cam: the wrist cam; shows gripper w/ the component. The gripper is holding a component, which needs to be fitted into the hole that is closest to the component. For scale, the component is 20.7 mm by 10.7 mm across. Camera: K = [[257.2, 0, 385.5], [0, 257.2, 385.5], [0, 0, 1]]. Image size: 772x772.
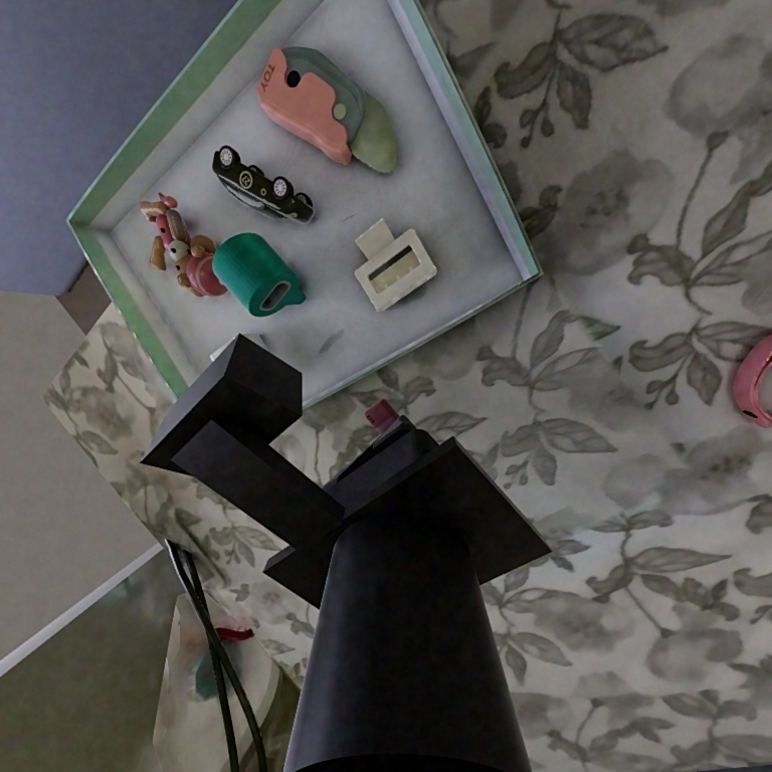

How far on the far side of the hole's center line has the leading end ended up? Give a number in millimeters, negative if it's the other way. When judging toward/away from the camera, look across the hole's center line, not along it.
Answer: 11.3

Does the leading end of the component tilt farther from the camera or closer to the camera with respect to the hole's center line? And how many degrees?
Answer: 5° closer

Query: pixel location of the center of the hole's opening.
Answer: [275, 296]

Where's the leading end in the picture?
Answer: [373, 405]

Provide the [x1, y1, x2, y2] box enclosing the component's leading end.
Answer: [363, 397, 382, 413]

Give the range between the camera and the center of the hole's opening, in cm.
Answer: 20.6 cm

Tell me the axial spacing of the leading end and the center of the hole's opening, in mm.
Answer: 103.1

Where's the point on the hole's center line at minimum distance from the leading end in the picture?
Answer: [373, 405]

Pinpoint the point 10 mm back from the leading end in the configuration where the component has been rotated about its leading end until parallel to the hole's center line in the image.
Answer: [381, 415]

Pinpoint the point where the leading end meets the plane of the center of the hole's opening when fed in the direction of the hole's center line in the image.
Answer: [280, 302]
